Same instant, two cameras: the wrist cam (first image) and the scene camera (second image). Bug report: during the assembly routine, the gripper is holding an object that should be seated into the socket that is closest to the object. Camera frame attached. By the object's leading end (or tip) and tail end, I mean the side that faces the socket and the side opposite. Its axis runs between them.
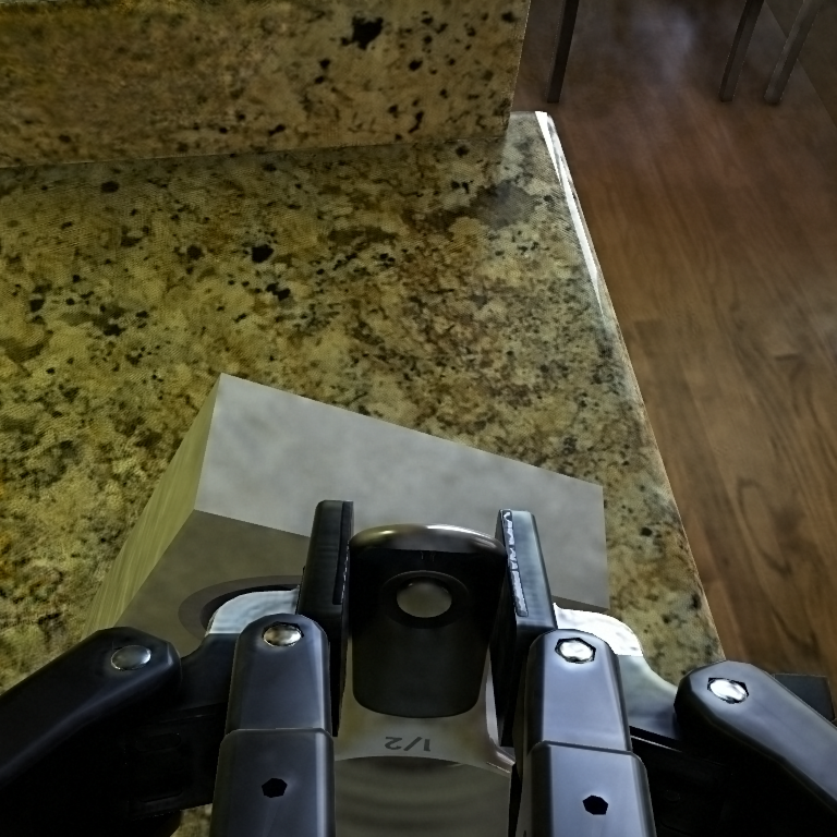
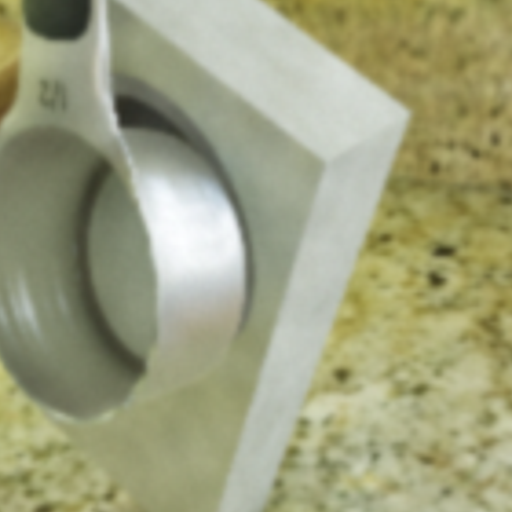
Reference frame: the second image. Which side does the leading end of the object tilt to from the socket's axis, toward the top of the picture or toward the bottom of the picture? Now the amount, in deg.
down, 15 degrees
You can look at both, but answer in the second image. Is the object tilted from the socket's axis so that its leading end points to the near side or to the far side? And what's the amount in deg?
far side, 10 degrees
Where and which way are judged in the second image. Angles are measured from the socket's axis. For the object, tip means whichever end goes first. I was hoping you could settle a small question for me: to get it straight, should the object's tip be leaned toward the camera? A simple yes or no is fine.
Yes
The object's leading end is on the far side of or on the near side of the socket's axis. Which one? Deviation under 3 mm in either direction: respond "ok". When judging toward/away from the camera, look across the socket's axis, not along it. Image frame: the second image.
near side
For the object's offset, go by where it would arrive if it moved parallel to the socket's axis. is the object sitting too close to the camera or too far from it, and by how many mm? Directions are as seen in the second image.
too close to the camera, 18.5 mm
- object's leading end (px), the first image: (409, 699)
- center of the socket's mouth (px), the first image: (333, 632)
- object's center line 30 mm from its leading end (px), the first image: (404, 814)
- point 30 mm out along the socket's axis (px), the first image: (321, 749)
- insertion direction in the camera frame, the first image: [0.05, -0.85, 0.52]
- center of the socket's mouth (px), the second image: (148, 223)
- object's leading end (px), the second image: (157, 263)
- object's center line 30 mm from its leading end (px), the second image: (71, 277)
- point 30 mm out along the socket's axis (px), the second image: (69, 267)
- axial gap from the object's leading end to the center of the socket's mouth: 16.6 mm
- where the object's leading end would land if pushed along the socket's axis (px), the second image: (200, 238)
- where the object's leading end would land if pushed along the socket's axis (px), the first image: (412, 636)
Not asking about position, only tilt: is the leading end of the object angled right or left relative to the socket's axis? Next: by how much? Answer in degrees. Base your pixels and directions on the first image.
0 degrees
